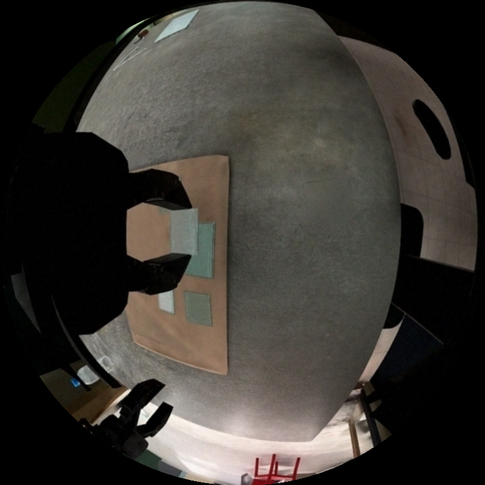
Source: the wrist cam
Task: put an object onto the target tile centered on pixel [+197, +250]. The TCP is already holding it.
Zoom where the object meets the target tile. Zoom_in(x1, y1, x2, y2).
zoom_in(130, 170, 280, 320)
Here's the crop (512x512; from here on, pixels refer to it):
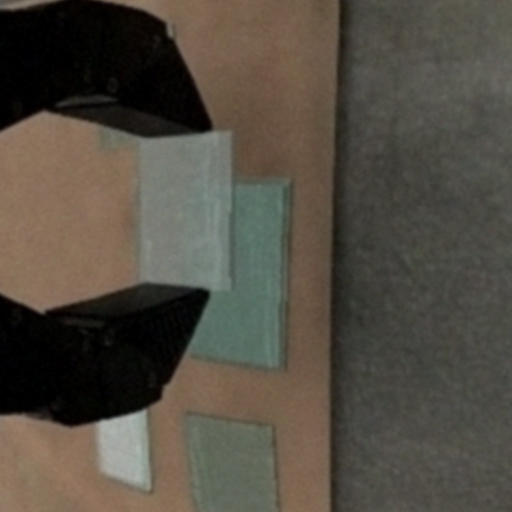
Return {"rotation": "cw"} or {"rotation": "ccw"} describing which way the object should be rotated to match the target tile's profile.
{"rotation": "cw"}
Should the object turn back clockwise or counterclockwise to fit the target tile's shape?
clockwise
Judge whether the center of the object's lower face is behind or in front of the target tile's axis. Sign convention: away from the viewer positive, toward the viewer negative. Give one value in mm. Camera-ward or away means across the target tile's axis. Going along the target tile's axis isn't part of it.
1.9
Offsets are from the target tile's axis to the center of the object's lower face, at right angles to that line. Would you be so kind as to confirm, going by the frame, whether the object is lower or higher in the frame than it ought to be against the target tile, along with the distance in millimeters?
Higher, 25.9 mm
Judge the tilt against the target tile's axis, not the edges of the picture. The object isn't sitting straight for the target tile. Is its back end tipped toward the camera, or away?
Away
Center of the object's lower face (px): [184, 210]
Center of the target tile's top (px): [229, 274]
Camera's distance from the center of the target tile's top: 23.0 cm
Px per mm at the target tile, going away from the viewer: 2.2
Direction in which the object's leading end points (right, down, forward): [0.31, -0.06, 0.95]
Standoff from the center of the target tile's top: 24.6 mm
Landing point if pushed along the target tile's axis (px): [218, 210]
